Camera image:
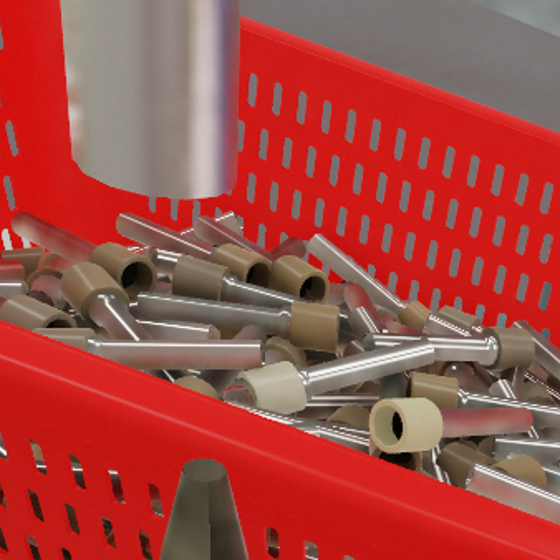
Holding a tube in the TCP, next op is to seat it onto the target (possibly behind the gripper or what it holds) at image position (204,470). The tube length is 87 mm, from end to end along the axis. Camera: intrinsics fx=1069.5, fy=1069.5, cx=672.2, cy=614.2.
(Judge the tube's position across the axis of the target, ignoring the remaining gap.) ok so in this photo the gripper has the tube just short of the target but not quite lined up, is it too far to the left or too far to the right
too far to the left

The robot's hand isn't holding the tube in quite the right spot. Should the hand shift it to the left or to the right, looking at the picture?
It should shift it to the right.

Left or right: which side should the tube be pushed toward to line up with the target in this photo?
right

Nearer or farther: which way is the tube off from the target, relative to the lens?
Farther

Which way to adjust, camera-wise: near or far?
Near.

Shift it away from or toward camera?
Toward
